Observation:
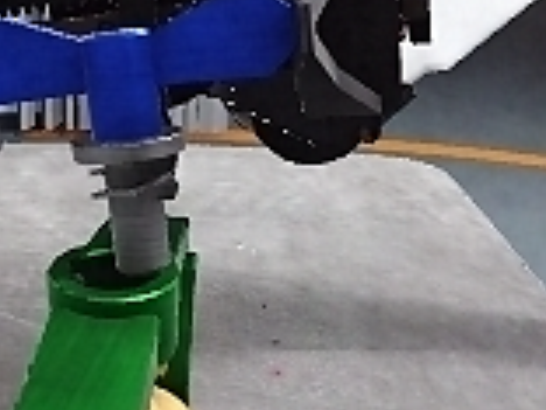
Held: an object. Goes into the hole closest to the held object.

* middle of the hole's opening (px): [113, 268]
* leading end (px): [144, 270]
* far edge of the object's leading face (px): [144, 261]
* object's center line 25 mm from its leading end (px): [130, 159]
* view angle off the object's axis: 71.8°
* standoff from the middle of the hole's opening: 1.3 mm
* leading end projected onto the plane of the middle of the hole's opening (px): [144, 275]

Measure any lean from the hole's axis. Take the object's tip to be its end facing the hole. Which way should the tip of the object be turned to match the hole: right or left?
Left

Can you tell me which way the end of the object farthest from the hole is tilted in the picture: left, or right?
Left

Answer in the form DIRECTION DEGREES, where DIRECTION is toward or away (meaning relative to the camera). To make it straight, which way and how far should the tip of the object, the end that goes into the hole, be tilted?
away 7.6

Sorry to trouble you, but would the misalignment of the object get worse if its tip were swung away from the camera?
No

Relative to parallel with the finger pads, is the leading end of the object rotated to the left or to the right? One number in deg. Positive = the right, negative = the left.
-0.6
